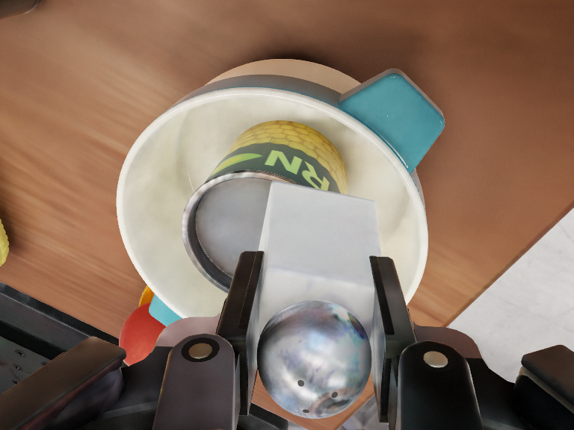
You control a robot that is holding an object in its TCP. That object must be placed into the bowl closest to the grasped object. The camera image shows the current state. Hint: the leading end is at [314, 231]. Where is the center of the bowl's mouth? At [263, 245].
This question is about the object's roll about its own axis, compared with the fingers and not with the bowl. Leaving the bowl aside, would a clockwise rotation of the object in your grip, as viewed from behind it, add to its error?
Yes
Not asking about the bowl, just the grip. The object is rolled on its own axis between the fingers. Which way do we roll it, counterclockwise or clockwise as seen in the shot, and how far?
Counterclockwise, 11°
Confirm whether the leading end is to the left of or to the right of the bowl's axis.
Right
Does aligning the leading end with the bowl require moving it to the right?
No
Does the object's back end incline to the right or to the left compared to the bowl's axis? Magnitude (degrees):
Right, 5°
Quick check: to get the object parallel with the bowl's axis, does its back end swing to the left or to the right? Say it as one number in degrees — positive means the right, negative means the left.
-5
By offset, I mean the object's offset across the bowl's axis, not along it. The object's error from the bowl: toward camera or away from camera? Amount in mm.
Toward camera, 20 mm.
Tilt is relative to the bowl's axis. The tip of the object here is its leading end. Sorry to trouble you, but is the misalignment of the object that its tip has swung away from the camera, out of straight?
Yes
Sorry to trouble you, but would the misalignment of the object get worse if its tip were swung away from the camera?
Yes
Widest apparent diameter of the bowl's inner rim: 306 px
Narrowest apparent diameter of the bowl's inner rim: 243 px
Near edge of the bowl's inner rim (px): [305, 106]
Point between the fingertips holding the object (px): [315, 286]
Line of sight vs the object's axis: 24°
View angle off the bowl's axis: 38°
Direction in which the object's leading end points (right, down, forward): [0.05, -0.38, 0.92]
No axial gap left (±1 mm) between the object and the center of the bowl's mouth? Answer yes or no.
No
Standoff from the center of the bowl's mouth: 9 mm
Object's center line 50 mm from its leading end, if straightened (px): [287, 334]
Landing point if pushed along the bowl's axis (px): [317, 219]
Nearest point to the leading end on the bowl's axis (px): [258, 258]
